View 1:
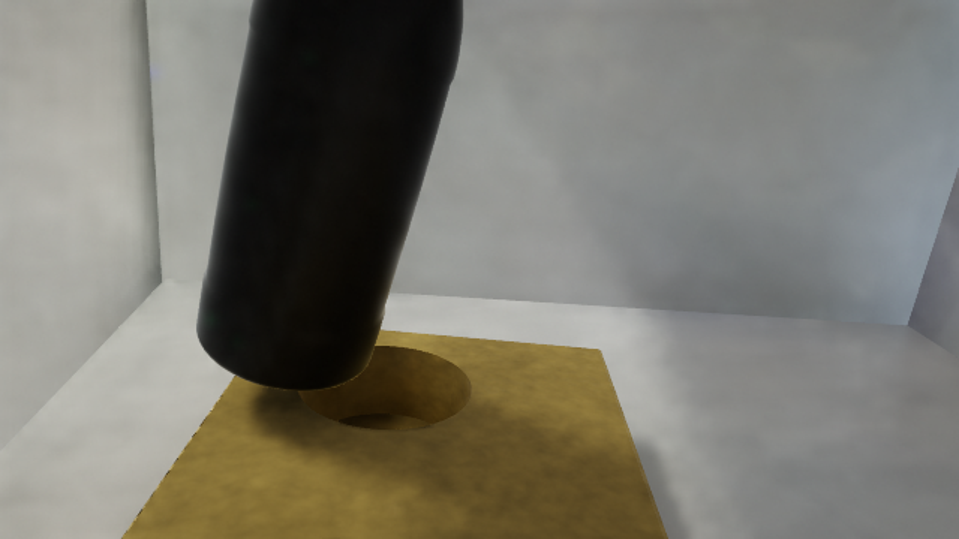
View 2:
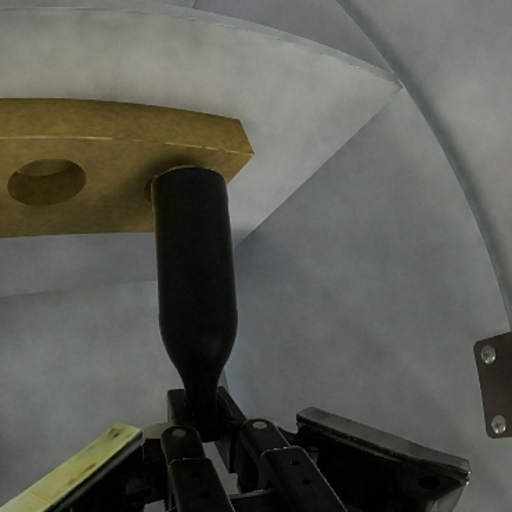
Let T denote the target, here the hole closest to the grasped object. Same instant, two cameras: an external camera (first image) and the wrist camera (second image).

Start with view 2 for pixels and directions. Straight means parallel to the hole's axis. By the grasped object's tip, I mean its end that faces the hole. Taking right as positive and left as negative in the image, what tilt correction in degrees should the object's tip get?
-10°
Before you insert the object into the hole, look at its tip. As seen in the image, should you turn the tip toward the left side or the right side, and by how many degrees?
The left side, 10 degrees
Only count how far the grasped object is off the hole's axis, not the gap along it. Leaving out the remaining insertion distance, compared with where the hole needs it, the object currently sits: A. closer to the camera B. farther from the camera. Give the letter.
A
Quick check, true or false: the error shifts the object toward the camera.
True
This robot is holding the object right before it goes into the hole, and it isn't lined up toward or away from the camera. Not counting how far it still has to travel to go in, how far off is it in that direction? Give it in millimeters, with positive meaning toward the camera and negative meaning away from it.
+19.3 mm
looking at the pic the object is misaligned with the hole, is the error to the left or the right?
to the right
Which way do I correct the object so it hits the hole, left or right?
left
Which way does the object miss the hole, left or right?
right
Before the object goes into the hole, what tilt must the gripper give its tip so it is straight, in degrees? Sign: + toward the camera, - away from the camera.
-8°
